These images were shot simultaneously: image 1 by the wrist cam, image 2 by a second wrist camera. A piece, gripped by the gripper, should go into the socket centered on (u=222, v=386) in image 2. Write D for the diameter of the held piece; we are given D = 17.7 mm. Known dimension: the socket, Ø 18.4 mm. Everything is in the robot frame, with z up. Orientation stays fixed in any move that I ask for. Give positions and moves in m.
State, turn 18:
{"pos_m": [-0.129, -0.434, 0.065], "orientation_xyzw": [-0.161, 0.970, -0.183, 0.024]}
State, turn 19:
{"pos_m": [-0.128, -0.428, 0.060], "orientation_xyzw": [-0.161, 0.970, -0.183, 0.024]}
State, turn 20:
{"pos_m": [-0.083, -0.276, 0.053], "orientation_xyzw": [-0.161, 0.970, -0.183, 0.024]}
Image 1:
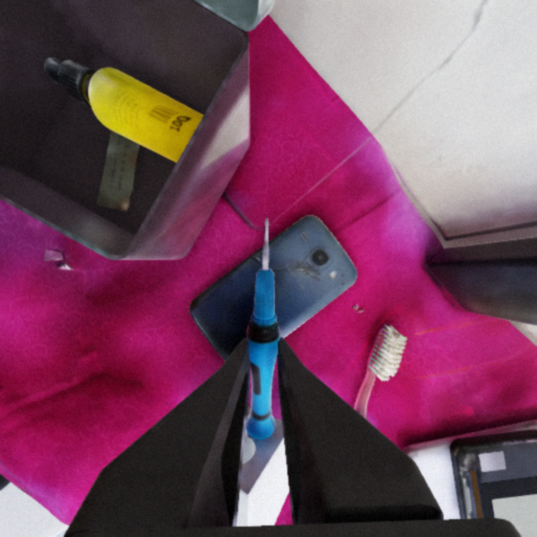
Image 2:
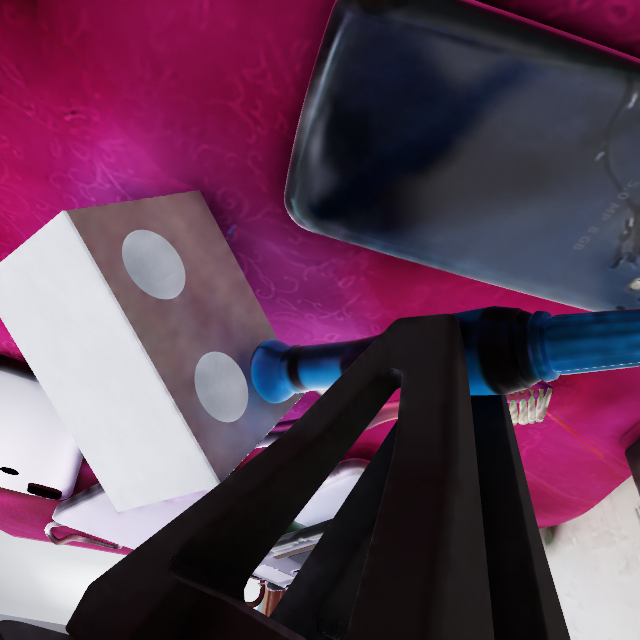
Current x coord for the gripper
-0.083

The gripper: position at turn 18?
[-0.129, -0.434, 0.065]

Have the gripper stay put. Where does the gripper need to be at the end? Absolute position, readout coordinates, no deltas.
[-0.083, -0.276, 0.053]
